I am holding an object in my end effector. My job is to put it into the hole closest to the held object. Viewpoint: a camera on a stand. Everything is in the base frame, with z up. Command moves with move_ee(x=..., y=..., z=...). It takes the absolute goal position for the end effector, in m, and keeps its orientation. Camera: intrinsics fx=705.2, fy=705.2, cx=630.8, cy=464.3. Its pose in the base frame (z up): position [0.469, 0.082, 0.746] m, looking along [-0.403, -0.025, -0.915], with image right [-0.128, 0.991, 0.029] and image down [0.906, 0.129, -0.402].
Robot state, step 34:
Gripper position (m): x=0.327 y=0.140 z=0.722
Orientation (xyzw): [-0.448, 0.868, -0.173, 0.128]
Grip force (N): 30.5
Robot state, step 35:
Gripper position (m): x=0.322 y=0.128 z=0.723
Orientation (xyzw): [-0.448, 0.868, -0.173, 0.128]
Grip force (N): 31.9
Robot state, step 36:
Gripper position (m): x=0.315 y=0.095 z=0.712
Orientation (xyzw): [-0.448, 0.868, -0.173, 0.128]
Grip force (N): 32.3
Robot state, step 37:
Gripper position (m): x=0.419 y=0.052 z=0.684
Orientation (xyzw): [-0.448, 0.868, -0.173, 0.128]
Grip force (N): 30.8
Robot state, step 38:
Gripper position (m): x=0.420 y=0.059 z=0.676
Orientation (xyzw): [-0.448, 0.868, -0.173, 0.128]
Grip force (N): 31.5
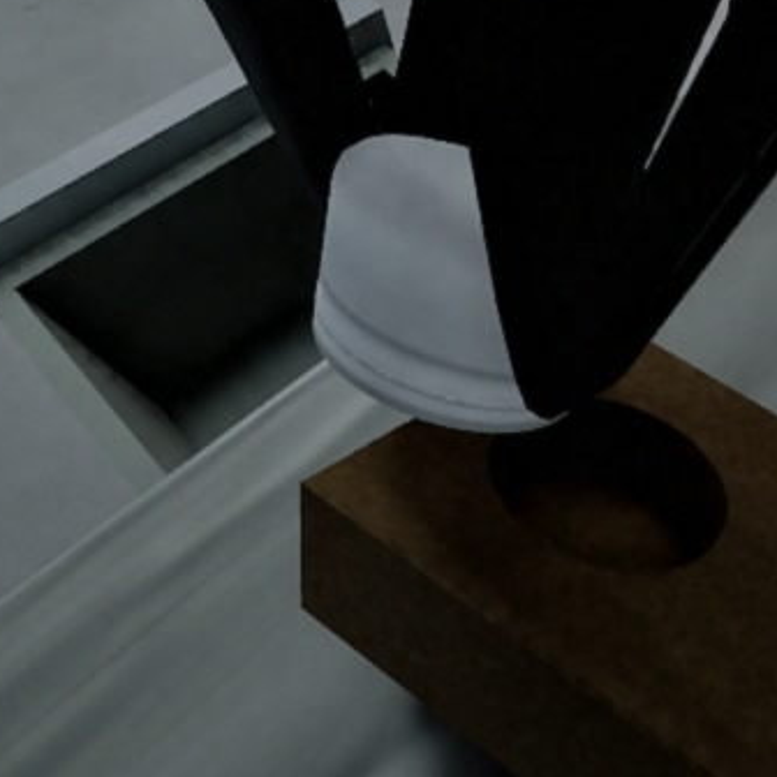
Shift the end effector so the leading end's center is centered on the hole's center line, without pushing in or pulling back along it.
move_ee(x=0.419, y=0.083, z=0.670)
